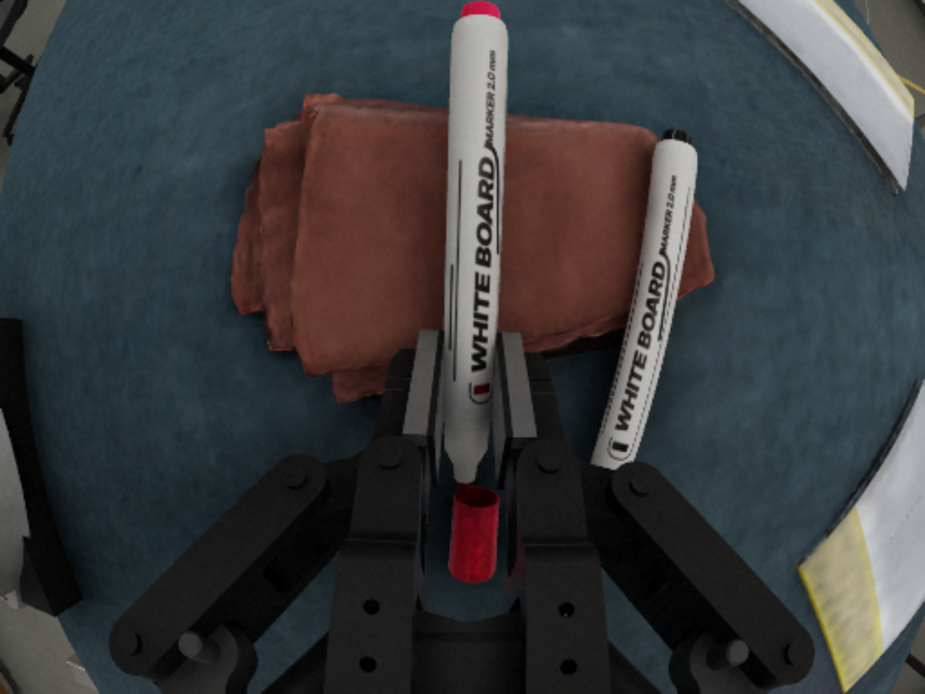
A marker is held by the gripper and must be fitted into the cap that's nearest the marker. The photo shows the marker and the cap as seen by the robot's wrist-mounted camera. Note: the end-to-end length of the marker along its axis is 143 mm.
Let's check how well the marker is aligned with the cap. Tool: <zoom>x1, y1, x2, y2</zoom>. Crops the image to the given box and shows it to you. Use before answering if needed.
<zoom>370, 360, 560, 550</zoom>
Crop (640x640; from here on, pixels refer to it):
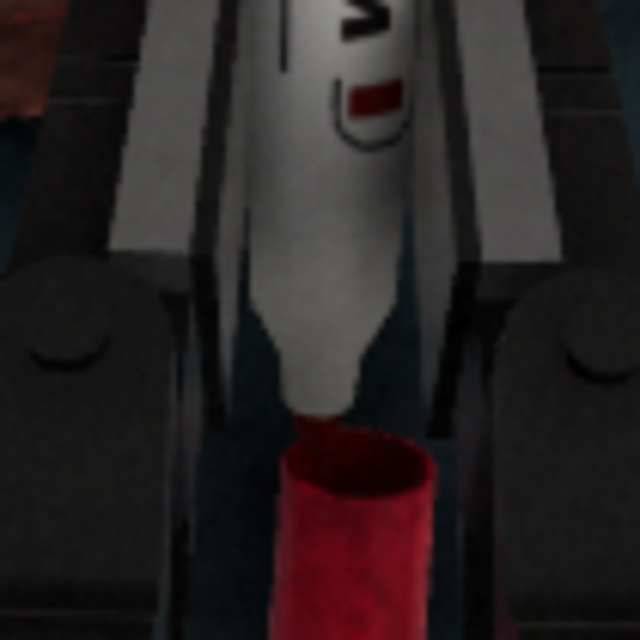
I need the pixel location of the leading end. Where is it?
(316, 449)
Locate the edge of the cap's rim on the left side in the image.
(290, 459)
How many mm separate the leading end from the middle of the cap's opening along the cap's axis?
3.0 mm
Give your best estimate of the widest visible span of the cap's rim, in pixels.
135 px
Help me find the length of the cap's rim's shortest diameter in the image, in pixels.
65 px
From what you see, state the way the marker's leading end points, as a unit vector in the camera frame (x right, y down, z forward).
[-0.03, 0.96, 0.27]
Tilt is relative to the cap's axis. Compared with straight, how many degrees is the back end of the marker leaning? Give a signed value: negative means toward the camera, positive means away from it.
-7°
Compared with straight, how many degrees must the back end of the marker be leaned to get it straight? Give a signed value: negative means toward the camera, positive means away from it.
+7°
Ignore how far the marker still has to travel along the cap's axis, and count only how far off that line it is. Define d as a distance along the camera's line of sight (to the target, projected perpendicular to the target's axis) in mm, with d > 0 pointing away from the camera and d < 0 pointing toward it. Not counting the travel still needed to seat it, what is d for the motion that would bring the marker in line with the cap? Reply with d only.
3.2
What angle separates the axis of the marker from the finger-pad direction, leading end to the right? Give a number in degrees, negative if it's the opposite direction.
0
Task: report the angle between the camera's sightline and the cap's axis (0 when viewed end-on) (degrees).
61°
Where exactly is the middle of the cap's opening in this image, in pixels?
(358, 463)
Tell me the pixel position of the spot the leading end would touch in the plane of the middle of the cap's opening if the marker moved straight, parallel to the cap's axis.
(314, 477)
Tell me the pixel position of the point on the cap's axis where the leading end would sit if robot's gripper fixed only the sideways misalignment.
(360, 436)
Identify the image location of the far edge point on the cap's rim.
(359, 431)
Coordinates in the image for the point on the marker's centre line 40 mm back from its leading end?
(332, 48)
